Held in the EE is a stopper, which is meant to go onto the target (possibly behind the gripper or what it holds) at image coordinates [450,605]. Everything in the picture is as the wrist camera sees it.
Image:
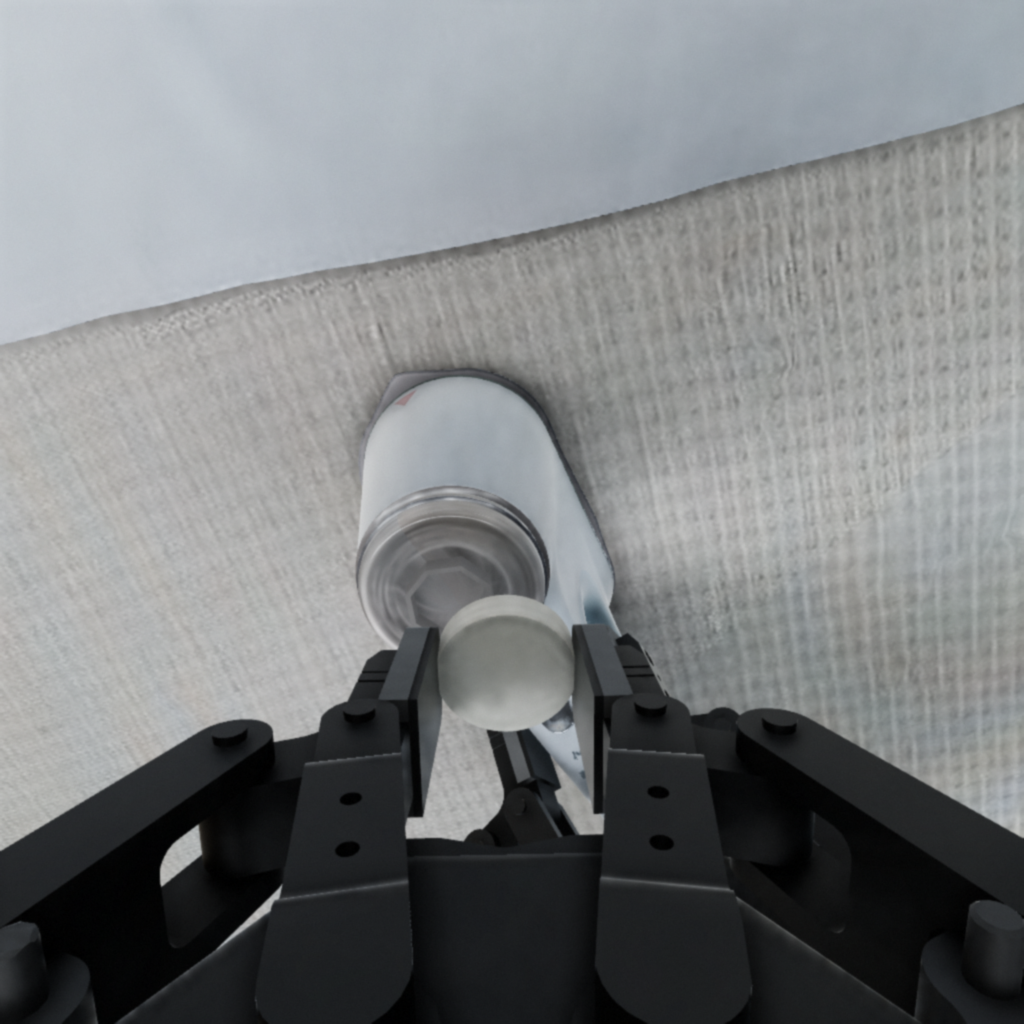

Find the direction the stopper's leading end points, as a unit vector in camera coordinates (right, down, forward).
[-0.02, -0.40, 0.92]

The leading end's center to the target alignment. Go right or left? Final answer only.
Left

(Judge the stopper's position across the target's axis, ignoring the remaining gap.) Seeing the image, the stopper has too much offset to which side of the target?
The right

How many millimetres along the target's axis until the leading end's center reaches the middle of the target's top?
34.8 mm

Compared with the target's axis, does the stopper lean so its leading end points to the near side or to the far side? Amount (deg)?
0 deg

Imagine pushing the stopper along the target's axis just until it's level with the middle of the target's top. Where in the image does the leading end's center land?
(503, 577)

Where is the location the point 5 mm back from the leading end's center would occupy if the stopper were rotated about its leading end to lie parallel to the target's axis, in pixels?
(506, 667)

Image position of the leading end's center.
(505, 653)

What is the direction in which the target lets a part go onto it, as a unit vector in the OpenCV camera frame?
[-0.03, -0.41, 0.91]

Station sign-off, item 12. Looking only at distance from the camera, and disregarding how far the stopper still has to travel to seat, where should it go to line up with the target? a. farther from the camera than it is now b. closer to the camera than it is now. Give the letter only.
a

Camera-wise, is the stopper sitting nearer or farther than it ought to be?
nearer

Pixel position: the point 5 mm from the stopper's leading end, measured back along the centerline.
(506, 667)

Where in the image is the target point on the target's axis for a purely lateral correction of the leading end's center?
(442, 686)
